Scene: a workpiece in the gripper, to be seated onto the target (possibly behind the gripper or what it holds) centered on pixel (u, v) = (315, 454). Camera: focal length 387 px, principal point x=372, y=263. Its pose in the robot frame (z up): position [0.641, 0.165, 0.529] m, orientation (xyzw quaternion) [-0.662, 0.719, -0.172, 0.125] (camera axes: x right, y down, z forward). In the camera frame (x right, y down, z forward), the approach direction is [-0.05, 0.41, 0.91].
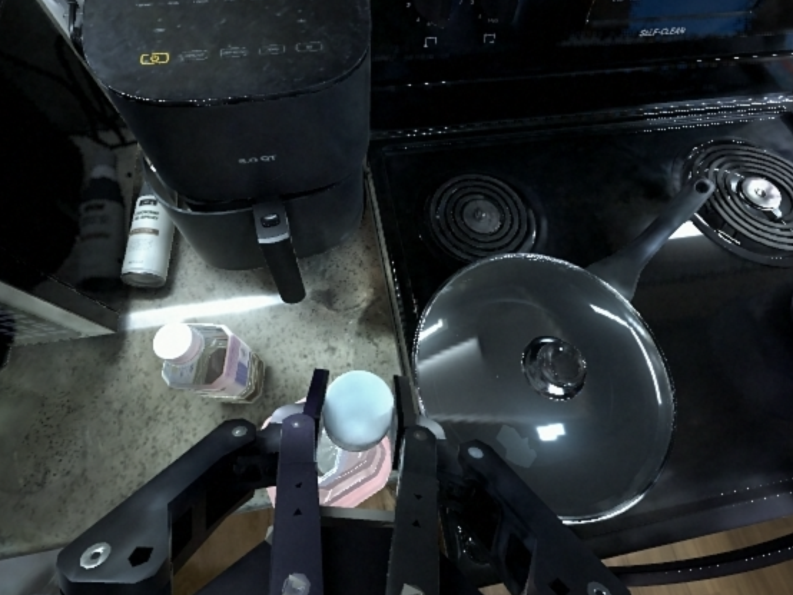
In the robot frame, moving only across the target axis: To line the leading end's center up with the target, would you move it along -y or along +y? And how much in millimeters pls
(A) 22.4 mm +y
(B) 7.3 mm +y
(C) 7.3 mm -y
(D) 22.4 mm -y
A
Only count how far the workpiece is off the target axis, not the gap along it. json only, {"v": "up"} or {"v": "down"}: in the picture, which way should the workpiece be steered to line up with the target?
{"v": "down"}
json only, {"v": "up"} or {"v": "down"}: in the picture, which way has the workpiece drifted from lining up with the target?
{"v": "up"}
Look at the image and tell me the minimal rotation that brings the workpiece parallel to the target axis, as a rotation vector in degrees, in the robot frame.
[-2, -4, 0]
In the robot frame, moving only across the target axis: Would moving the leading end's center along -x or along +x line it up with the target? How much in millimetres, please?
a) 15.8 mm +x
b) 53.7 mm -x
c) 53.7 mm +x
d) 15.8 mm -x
d
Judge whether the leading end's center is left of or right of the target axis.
right
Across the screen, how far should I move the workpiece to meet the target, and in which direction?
20.8 mm to the left
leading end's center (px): x=357, y=414
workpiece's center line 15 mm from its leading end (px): x=358, y=410
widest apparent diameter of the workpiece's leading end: 72 px
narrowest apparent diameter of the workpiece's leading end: 68 px
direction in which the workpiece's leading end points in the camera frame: [-0.07, 0.48, 0.88]
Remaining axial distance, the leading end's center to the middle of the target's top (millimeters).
Hard to tell when looking along the axis: about 28 to 51 mm. A look from the side would settle it.
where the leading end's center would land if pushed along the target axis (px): x=356, y=418
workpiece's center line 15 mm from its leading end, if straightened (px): x=357, y=412
